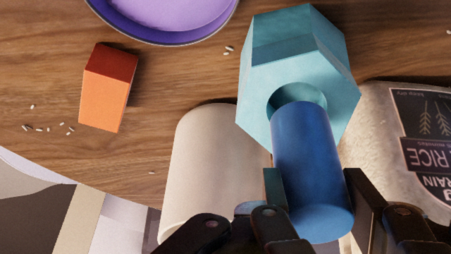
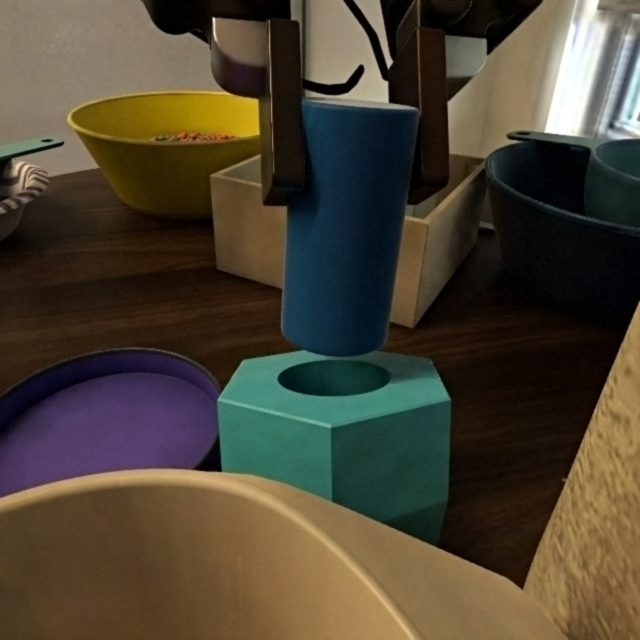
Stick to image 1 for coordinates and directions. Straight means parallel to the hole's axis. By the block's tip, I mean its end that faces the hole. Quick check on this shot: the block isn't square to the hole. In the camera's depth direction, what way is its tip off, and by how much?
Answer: Toward the camera, 14°
